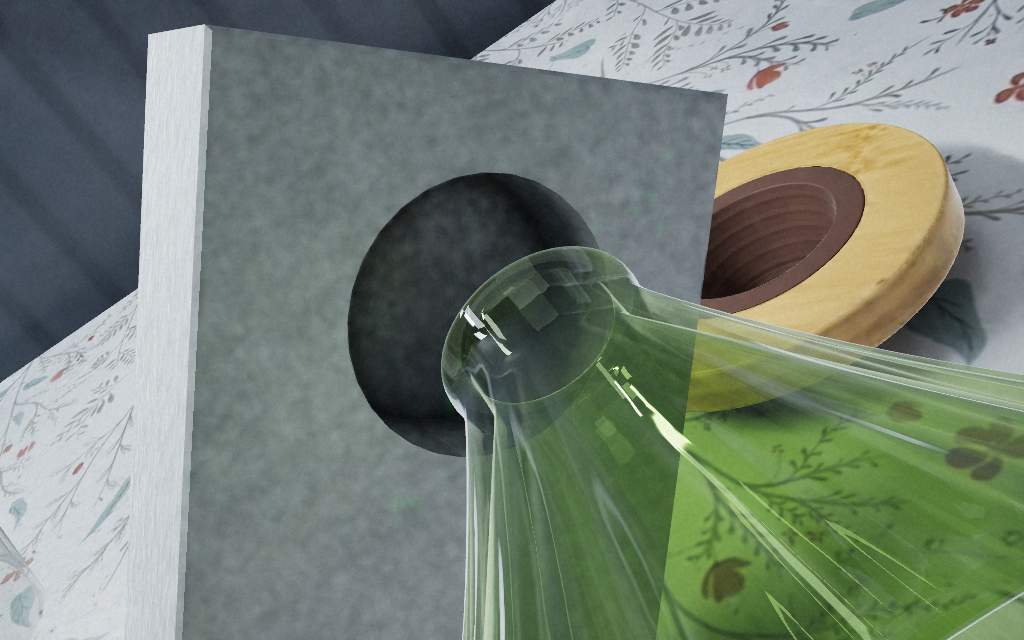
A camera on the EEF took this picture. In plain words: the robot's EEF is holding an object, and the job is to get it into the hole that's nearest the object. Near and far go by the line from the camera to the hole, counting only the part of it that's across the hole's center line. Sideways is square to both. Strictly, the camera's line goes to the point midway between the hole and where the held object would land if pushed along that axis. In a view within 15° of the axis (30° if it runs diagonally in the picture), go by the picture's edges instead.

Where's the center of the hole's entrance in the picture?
(486, 318)

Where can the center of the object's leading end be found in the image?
(539, 335)

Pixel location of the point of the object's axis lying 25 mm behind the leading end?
(629, 454)

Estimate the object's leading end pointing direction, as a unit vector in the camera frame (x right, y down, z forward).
[-0.42, -0.57, 0.71]

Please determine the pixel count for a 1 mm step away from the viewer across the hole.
6.3

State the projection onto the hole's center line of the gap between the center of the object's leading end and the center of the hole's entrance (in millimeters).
5.6

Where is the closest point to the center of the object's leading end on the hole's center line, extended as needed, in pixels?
(504, 326)

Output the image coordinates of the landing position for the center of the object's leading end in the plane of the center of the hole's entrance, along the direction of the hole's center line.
(520, 327)

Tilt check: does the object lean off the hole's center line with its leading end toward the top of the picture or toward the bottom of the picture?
Up

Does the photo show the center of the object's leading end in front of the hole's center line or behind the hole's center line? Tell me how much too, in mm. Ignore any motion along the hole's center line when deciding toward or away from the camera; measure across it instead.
5.7 mm behind

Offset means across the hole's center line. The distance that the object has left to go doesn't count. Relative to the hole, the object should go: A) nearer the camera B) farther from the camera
A

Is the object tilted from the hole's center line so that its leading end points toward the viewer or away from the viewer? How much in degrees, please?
11° toward

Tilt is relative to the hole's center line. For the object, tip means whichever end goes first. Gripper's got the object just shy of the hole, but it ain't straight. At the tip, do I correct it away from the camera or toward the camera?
Away
